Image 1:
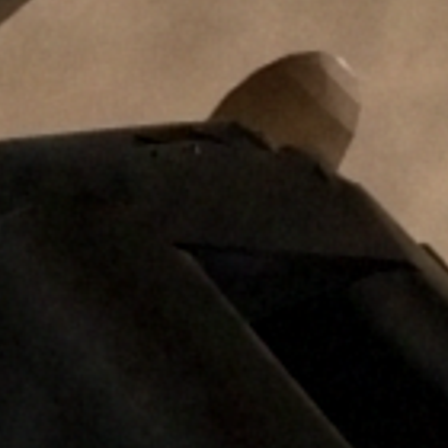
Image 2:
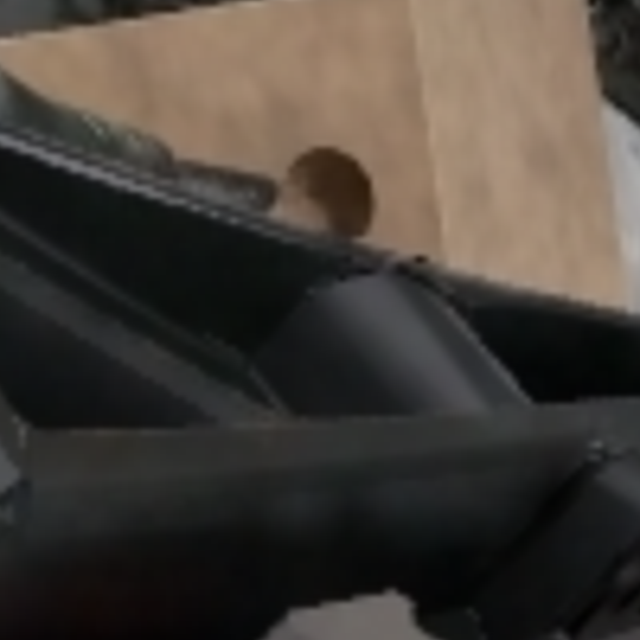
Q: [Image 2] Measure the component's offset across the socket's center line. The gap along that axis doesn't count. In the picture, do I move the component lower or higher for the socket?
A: Move it lower in the picture.
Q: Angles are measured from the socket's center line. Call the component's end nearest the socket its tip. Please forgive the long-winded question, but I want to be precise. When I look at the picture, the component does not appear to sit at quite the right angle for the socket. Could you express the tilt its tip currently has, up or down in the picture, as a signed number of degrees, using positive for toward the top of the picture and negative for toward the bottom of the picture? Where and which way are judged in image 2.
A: -10°
